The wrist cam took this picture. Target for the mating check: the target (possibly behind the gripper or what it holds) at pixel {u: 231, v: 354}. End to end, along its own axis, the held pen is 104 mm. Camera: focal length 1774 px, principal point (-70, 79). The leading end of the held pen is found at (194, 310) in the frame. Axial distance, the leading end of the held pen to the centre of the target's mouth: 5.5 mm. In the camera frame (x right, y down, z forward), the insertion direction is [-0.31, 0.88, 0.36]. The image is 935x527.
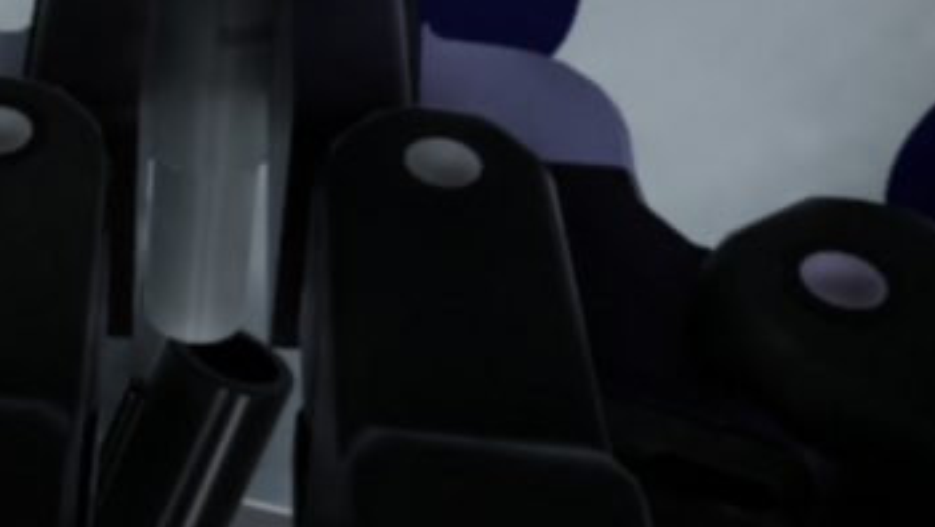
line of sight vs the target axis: 65°
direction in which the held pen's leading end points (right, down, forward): [0.02, 0.85, 0.52]
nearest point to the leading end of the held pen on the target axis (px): (255, 303)
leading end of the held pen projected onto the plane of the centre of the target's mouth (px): (171, 363)
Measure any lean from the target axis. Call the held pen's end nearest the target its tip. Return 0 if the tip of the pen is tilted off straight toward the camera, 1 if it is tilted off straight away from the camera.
1
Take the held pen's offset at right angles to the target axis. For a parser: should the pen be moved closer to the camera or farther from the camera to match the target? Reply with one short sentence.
It should be moved farther from the camera.
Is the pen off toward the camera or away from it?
toward
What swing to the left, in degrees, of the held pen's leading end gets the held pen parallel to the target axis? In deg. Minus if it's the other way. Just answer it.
15
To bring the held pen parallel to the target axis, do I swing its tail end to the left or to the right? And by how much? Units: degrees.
right, 15°
